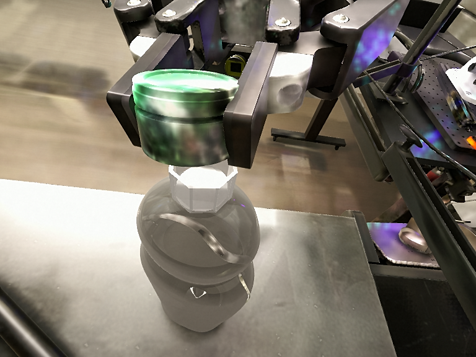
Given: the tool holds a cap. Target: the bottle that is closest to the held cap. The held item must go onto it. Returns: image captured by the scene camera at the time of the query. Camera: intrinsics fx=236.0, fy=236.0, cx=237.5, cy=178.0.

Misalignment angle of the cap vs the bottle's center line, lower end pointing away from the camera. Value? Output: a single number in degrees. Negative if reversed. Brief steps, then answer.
Lower end at (191, 143)
10 mm back along its center line: (190, 113)
If it were straight, that would be at (191, 118)
The difference has a component of 6.7 px farther from the camera
At about 2.12 px/mm, that's 6.7 / 2.12 = 3.2 mm
Its back end leans asin(3.2 / 10) = 19° that way, so its lower end points closer to the camera
Answer: -19
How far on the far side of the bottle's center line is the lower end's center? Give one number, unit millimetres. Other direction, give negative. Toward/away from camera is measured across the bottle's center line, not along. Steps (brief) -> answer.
Lower end at (191, 143), bottle at (203, 161)
Gap along the axis ≈ 8.1 mm
Pushed straight on, it lands at (191, 159)
Its miss has a component of 1.0 px farther from the camera
Scale that way ≈ 2.1 px/mm
Offset = 1.0 / 2.1 = 0.5 mm
Answer: 0.5
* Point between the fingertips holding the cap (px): (181, 136)
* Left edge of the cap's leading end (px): (142, 142)
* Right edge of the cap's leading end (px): (237, 144)
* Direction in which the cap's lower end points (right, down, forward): [-0.08, 0.83, 0.55]
